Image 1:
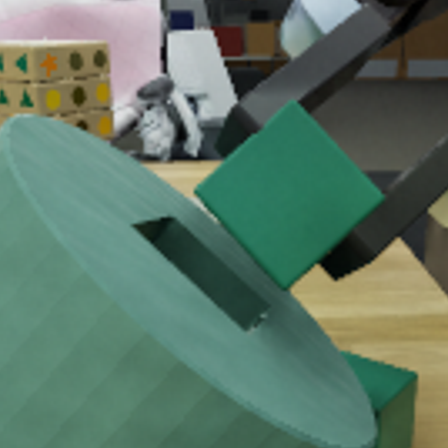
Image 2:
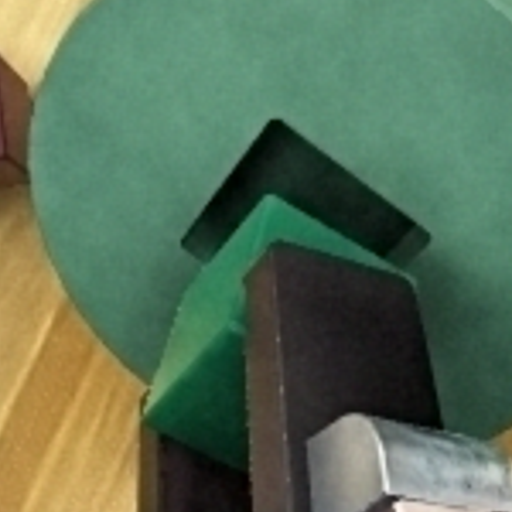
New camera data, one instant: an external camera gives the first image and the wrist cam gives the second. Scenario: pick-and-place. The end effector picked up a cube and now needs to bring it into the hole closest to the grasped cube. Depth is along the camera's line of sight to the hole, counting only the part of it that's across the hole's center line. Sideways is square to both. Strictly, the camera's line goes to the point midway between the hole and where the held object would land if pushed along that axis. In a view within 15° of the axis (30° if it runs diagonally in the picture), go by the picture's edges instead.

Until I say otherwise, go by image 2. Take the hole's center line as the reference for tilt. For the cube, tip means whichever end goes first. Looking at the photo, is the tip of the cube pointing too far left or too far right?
It's pointing too far left.
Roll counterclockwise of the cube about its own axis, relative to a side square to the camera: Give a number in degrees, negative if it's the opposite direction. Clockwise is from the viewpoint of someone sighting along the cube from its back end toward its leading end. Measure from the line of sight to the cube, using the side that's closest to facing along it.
-24
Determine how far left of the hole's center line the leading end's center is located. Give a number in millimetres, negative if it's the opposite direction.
-3
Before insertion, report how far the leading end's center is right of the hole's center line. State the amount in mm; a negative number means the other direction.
+3
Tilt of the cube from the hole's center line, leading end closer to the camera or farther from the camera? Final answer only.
closer
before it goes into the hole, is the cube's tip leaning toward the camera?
yes
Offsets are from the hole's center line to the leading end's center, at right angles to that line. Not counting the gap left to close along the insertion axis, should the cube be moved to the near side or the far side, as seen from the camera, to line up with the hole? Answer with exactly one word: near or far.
near
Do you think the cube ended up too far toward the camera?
No
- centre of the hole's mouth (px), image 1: (207, 269)
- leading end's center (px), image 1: (240, 245)
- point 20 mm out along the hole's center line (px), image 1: (275, 194)
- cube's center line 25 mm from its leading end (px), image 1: (333, 160)
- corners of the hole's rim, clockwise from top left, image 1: (129, 224), (172, 215), (271, 307), (249, 336)
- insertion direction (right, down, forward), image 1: [-0.66, 0.72, 0.19]
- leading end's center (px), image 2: (297, 284)
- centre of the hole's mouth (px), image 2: (299, 241)
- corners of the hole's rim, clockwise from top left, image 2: (274, 114), (435, 237), (322, 350), (177, 244)
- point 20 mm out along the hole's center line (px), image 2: (259, 315)
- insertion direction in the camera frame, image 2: [0.29, -0.53, 0.80]
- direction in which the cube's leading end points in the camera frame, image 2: [0.17, -0.68, 0.71]
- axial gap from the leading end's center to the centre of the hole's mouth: 7 mm
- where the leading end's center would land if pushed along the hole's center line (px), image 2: (311, 258)
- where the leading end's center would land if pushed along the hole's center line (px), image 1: (215, 272)
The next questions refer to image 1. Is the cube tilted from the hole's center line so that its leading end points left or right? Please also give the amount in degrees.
left, 6°
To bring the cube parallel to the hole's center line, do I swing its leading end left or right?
right
